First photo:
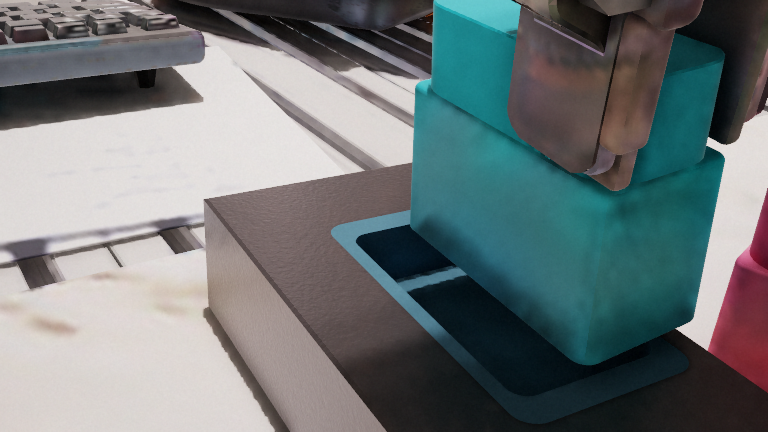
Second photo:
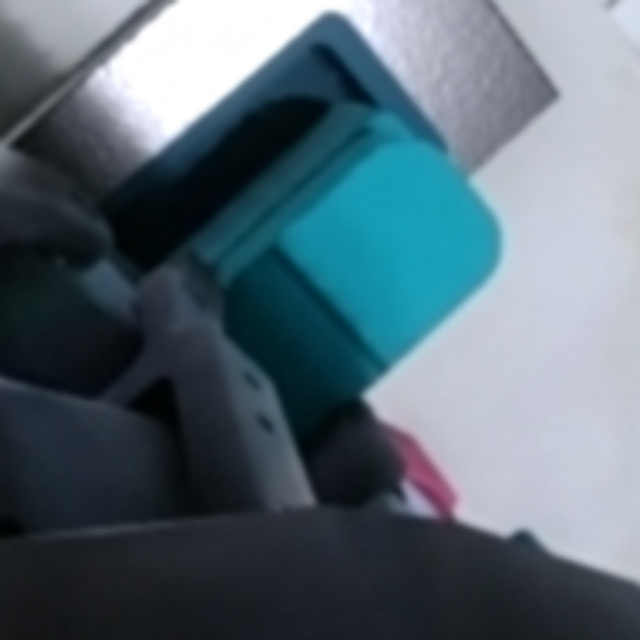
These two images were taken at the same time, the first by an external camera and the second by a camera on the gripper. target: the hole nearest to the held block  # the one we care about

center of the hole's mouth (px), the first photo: (490,288)
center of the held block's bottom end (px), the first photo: (539,266)
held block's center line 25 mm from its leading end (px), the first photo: (550,167)
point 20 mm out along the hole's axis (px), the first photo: (501,209)
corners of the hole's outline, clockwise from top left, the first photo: (349,237), (470,211), (661,351), (518,401)
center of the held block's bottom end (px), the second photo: (285,253)
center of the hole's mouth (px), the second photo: (253,203)
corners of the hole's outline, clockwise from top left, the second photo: (75,246), (321,34), (424,163), (187,367)
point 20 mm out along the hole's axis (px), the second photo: (270,220)
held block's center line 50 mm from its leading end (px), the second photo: (324,302)
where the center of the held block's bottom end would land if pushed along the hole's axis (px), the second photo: (281,250)
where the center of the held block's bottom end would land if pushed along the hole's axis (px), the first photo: (537,281)
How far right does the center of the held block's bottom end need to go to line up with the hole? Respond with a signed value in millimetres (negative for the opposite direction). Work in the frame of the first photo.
-10.1
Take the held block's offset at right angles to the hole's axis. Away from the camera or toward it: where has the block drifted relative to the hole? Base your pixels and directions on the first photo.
Away from it
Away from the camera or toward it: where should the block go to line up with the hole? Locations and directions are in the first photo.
Toward it
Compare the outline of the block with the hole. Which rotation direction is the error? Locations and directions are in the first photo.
Counterclockwise
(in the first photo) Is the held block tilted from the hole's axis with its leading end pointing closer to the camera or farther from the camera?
farther
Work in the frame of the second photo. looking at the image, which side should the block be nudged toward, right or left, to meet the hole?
left
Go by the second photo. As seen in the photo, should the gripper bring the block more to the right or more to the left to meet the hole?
It should bring it more to the left.
